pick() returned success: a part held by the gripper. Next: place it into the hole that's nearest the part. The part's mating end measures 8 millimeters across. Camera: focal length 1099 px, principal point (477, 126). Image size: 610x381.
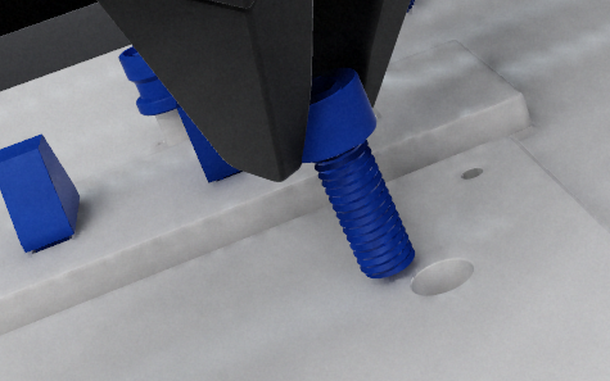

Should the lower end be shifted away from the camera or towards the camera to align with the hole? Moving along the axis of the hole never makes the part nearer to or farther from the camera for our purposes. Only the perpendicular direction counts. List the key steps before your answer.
Lower end at (388, 262), hole at (441, 275)
Gap along the axis ≈ 1.6 mm
Pushed straight in, it lands at (392, 272)
Its miss has a component of 20.8 px away from the camera
Scale that way ≈ 3.3 px/mm
Offset = 20.8 / 3.3 = 6.3 mm
Final answer: towards

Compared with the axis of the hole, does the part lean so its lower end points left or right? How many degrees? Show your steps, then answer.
Lower end at (388, 262)
20 mm back along its center line: (335, 141)
If it were straight, that would be at (342, 138)
The difference has a component of 7.9 px left
At about 7.45 px/mm, that's 7.9 / 7.45 = 1.1 mm
Its back end leans asin(1.1 / 20) = 3° that way, so its lower end points right
Final answer: 3° right
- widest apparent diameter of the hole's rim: 64 px
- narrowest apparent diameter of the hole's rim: 30 px
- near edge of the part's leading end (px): (392, 275)
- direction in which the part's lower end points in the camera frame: [0.33, 0.87, 0.38]
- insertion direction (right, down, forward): [0.28, 0.89, 0.36]
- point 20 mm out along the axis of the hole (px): (396, 148)
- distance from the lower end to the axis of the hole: 8.9 mm
